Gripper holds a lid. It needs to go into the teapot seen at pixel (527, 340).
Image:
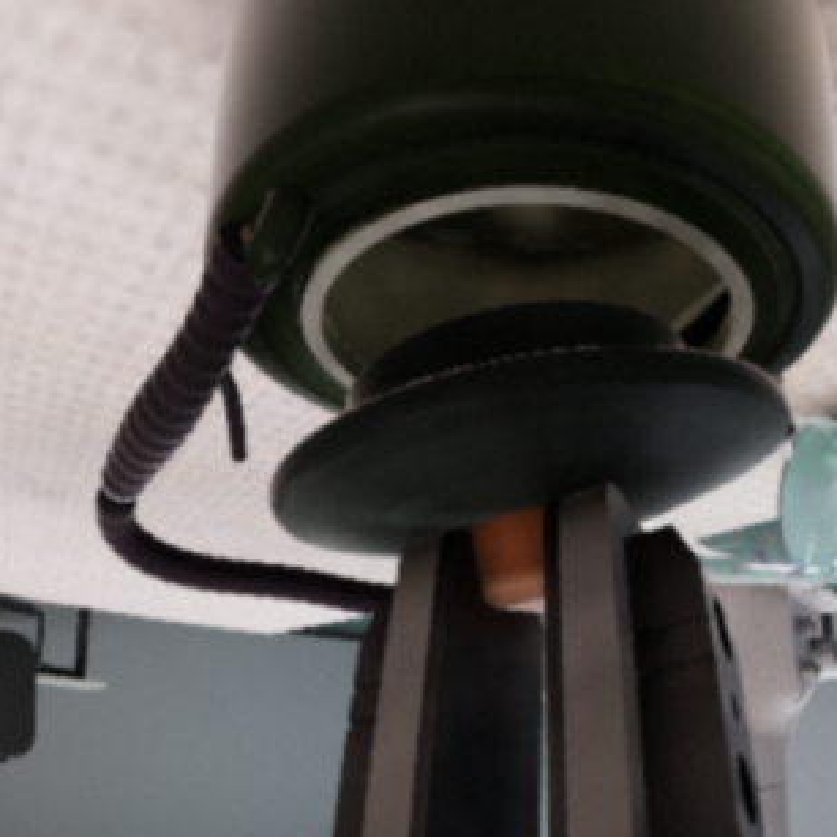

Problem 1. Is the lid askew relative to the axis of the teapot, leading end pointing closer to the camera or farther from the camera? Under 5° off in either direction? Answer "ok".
ok
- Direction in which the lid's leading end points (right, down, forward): [-0.19, -0.95, 0.23]
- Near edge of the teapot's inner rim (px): [529, 204]
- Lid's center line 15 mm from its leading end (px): [538, 504]
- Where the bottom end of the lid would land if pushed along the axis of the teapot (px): [516, 331]
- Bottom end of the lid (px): [516, 388]
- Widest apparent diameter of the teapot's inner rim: 413 px
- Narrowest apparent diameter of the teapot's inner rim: 218 px
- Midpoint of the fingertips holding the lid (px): [544, 610]

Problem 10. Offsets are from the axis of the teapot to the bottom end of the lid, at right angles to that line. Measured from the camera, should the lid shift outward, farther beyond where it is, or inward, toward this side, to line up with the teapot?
Outward

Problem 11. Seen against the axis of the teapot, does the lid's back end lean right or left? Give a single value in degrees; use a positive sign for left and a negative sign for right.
-9

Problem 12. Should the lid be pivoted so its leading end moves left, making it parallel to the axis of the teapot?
No
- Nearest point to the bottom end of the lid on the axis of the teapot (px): [528, 397]
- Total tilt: 10°
